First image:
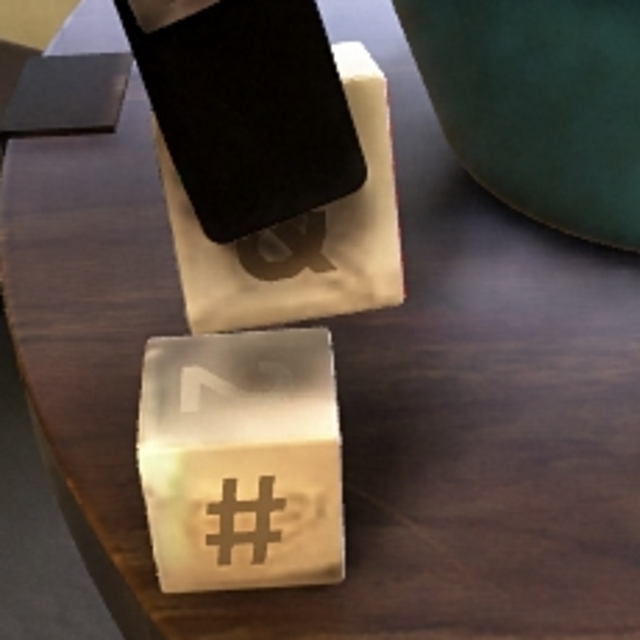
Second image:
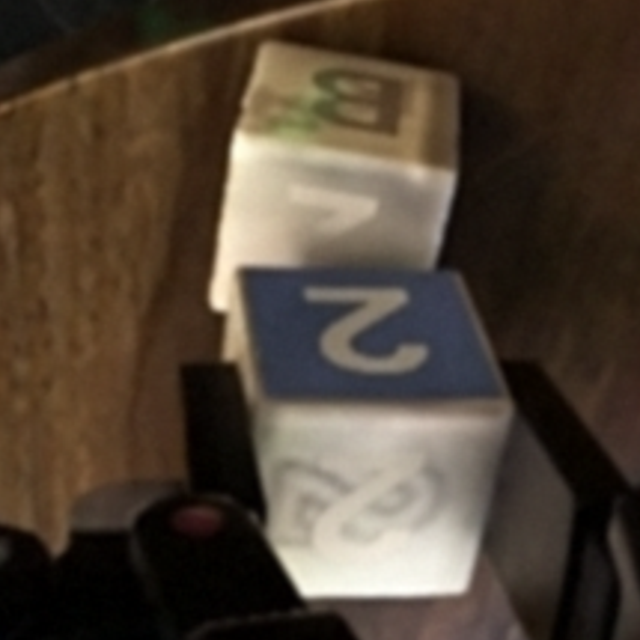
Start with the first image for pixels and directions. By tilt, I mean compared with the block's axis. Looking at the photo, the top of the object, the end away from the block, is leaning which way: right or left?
left
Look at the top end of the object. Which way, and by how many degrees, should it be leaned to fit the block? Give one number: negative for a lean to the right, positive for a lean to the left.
-4°
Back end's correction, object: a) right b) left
a
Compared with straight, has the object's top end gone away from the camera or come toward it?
Away
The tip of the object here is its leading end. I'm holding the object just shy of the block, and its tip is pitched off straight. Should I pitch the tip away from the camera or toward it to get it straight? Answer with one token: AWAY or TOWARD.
AWAY
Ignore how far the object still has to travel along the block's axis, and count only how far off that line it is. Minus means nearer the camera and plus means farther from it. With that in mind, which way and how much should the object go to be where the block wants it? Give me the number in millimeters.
-3 mm
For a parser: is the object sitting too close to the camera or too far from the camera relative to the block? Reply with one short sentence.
It is too far from the camera.
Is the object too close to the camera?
No.
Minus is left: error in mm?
9 mm
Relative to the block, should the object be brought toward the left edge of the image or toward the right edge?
It should be brought toward the left edge.
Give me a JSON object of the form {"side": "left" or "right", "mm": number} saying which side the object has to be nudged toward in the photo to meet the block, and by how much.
{"side": "left", "mm": 9}
